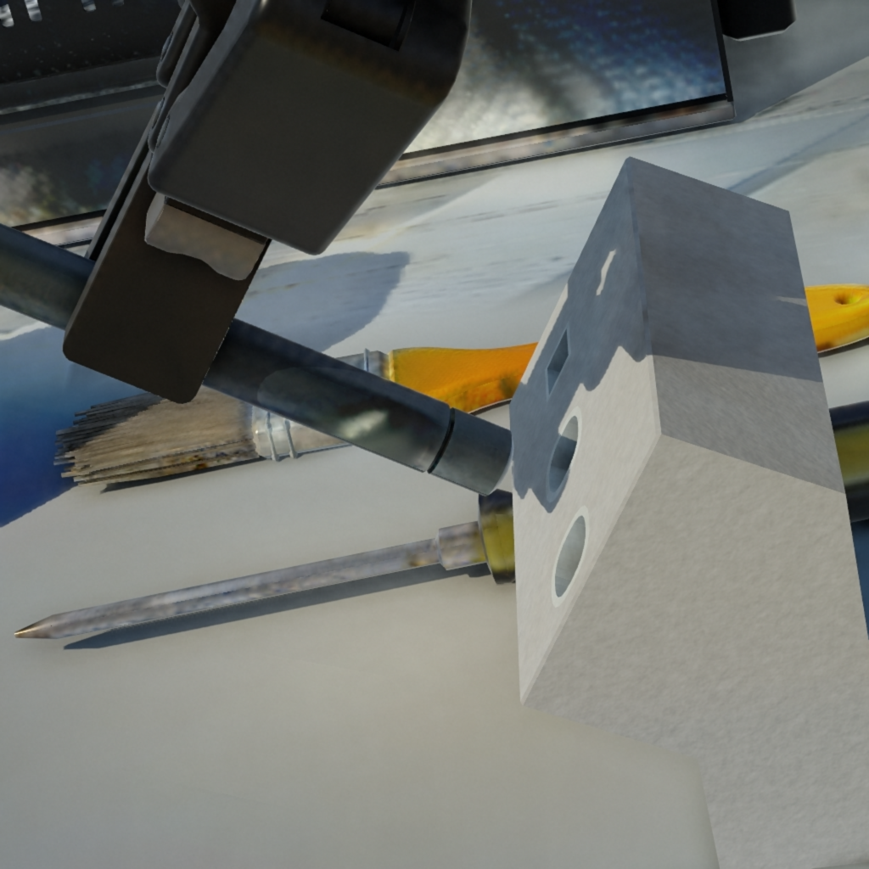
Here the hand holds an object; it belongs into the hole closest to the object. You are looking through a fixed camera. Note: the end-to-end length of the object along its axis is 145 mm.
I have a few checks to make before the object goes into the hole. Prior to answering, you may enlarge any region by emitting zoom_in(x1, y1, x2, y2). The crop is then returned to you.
zoom_in(310, 320, 680, 690)
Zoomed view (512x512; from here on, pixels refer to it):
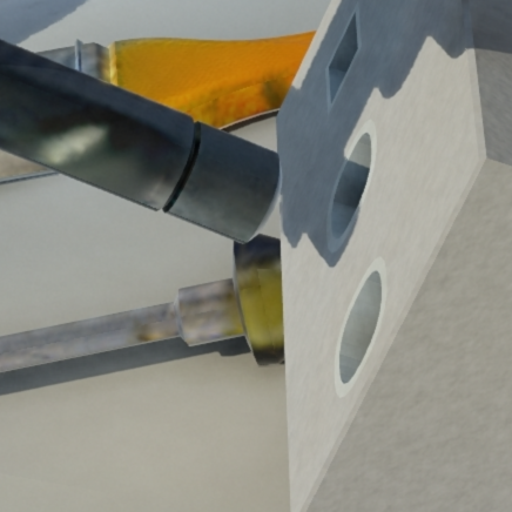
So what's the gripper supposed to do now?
Swing the object's tail end 4 degrees down in the image, pivoting on its leading end. Shift the object 4.7 mm up in the image and 8.3 mm away from the camera. Then push it straight in.
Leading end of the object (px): x=267, y=201
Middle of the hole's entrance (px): x=351, y=186
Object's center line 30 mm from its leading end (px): x=33, y=107
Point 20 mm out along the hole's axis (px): x=195, y=135
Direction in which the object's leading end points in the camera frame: [0.90, 0.36, 0.23]
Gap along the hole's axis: 11.1 mm
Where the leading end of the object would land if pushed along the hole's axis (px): x=355, y=229
